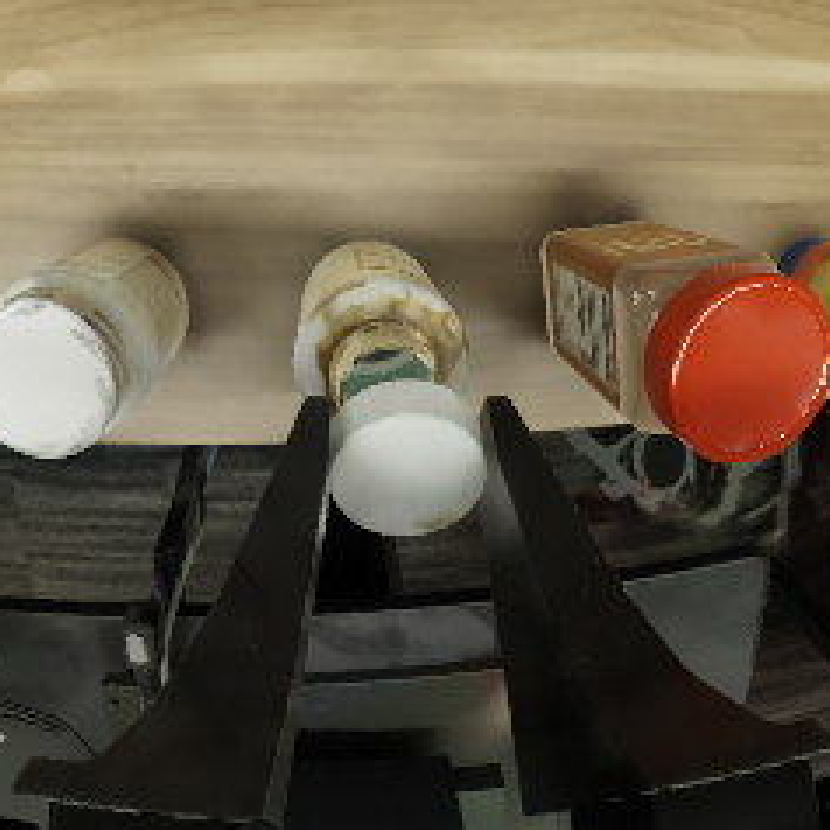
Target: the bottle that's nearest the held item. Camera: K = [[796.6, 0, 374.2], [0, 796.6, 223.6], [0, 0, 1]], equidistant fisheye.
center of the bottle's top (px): (389, 393)
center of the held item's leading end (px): (403, 443)
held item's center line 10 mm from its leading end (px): (408, 478)
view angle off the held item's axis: 36°
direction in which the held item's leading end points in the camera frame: [-0.04, -0.35, 0.94]
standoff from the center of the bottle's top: 0.0280 m
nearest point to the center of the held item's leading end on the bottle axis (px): (401, 443)
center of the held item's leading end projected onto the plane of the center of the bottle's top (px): (391, 393)

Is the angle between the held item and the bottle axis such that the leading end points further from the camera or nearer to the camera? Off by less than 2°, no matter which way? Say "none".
nearer

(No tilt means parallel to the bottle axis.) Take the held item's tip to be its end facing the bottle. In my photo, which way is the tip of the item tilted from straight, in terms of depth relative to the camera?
Toward the camera
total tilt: 14°
